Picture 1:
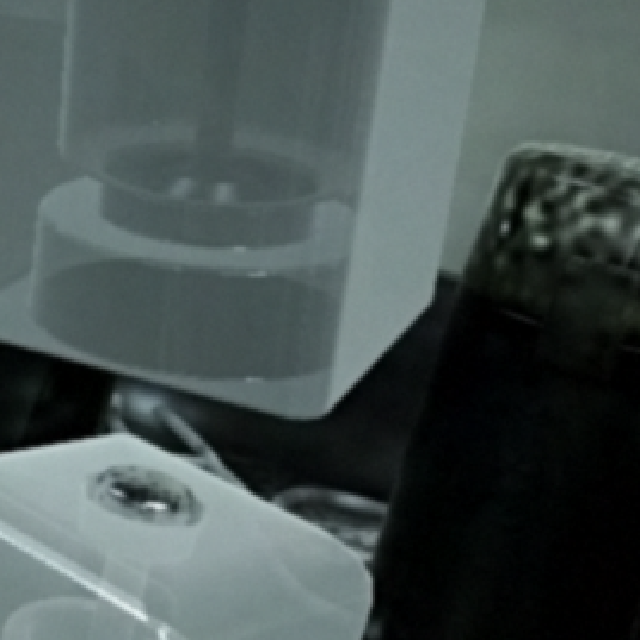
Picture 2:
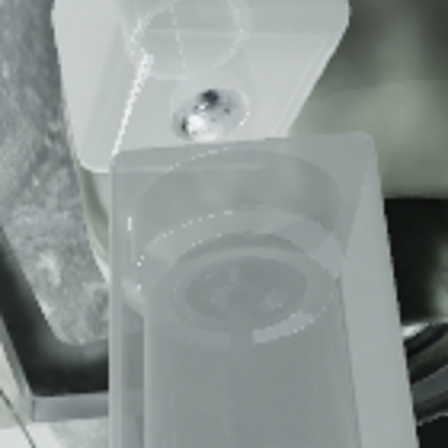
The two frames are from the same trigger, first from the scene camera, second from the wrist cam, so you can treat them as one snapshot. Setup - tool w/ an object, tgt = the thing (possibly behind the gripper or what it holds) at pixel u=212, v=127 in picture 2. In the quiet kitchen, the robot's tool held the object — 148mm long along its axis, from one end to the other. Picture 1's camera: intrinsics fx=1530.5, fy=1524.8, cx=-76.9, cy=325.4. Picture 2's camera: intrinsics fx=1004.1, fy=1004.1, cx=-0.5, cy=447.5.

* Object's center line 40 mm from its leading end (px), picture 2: (245, 396)
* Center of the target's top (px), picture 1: (149, 477)
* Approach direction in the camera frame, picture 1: [-0.18, 0.94, 0.28]
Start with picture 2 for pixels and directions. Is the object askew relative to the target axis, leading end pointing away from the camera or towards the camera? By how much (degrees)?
Away, 6 degrees
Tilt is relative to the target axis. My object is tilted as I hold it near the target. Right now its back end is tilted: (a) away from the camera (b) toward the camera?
b
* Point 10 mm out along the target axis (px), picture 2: (222, 166)
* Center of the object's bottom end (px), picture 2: (233, 219)
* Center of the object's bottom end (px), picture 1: (194, 313)
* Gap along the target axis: 22.4 mm
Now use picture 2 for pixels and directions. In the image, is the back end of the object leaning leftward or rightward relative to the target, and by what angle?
Leftward, 8°
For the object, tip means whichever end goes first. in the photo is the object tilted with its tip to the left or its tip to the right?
right
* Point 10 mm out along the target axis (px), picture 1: (167, 404)
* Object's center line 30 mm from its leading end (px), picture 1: (221, 73)
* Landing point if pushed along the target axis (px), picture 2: (211, 129)
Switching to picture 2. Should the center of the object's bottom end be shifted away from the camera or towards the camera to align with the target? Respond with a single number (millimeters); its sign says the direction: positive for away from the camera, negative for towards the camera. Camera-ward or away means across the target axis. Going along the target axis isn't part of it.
-0.6
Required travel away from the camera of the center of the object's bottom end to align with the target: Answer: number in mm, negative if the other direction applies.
-0.6
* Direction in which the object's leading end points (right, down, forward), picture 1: [-0.04, 0.93, 0.37]
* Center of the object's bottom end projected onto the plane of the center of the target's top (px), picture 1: (153, 479)
